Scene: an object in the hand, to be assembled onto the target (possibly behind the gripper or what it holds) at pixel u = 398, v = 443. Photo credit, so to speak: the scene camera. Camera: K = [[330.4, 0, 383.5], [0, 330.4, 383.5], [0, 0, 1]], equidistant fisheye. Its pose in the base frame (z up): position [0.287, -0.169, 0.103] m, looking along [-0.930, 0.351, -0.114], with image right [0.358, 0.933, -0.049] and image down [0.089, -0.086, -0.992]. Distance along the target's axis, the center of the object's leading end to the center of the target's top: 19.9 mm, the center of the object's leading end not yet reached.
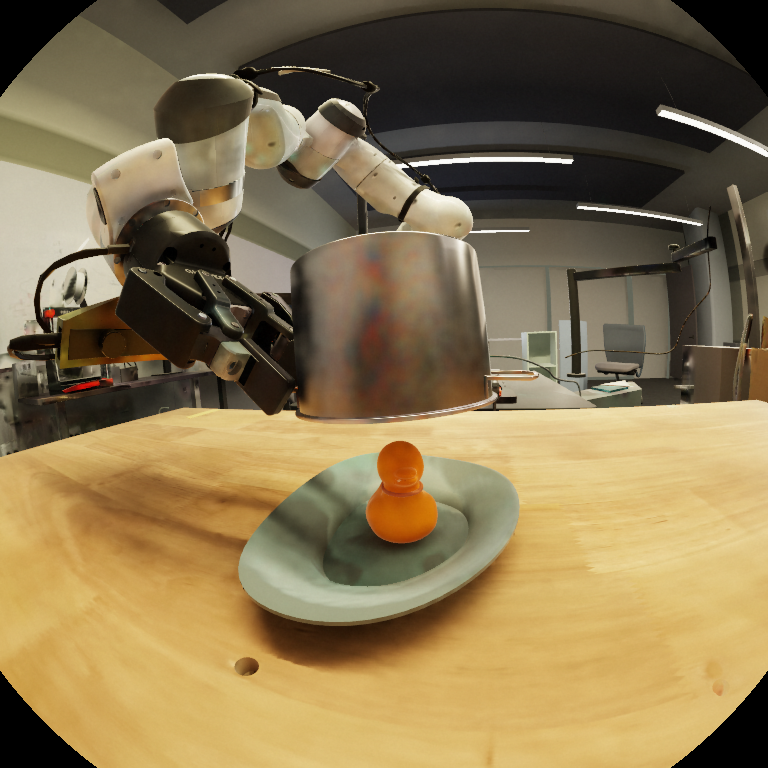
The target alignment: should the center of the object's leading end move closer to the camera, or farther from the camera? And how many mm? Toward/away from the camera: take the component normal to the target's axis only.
0.2 mm farther

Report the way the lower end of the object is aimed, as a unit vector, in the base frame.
[0.06, 0.02, -1.00]

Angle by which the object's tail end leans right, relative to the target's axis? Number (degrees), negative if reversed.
-3

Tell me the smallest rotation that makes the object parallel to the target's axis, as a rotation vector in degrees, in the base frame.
[-1, 4, 0]

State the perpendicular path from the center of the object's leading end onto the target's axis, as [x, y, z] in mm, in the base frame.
[0.0, 0.5, 0.0]

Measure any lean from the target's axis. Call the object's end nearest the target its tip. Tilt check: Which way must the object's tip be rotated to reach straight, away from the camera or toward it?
The tip must be rotated 3° away from the camera.

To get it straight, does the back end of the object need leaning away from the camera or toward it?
Toward the camera
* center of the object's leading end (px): x=396, y=404
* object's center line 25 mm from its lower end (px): x=391, y=352
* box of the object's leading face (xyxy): [296, 391, 497, 425]
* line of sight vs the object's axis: 82°
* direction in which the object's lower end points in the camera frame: [0.09, 0.99, 0.07]
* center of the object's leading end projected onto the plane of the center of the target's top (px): x=397, y=444
